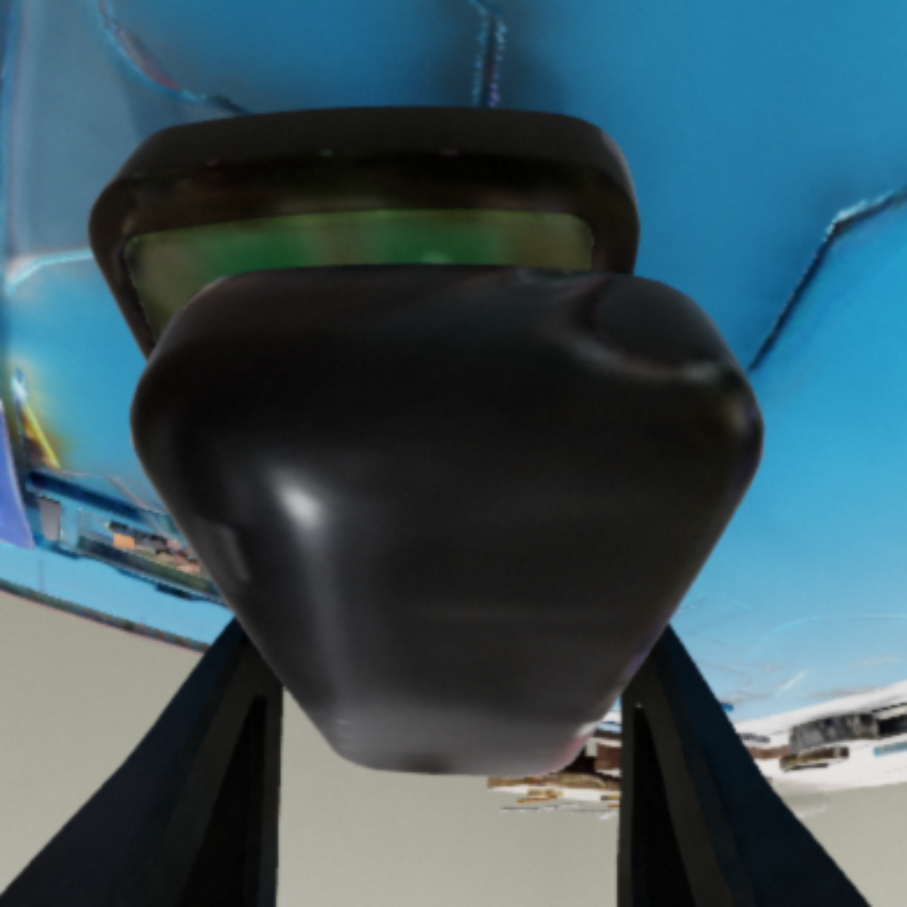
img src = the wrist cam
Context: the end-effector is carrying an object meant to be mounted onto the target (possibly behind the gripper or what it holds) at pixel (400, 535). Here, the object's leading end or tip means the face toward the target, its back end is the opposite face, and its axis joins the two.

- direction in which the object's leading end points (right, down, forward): [0.03, -0.82, 0.58]
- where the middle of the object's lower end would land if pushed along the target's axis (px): (443, 536)
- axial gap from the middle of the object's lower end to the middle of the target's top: 1.1 cm
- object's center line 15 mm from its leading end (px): (435, 678)
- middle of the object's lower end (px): (439, 594)
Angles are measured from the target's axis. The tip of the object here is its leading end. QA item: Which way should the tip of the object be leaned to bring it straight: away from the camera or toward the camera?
The tip should be leaned 8° toward the camera.
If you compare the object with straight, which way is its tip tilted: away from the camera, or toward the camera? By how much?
Away from the camera, 8 degrees
